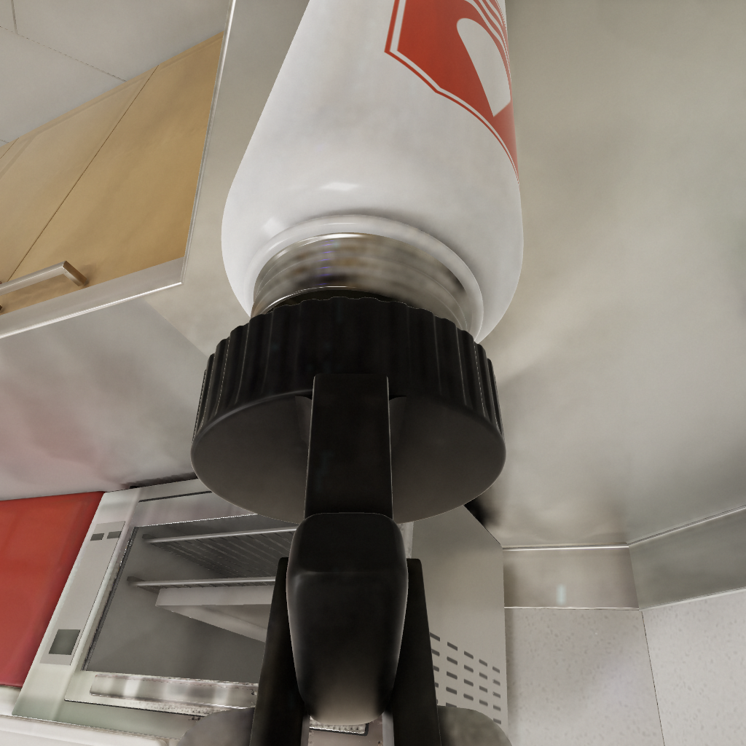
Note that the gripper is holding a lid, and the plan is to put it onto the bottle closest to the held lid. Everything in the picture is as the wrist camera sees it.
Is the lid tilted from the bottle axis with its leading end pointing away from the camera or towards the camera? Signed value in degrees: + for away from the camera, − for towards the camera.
1
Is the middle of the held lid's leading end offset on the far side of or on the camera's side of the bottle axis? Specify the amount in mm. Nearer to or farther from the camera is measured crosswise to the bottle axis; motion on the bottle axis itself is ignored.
4.9 mm to the camera's side
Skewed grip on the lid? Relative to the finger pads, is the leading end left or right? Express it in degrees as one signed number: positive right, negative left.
-1
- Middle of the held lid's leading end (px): [350, 394]
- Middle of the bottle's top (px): [354, 362]
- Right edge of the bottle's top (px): [461, 379]
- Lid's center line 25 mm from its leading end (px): [350, 490]
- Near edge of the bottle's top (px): [366, 287]
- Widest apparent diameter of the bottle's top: 219 px
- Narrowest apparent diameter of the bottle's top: 128 px
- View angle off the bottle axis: 54°
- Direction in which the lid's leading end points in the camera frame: [-0.02, -0.81, 0.58]
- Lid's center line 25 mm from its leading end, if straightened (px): [335, 490]
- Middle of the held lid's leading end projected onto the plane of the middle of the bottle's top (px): [357, 352]
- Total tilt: 7°
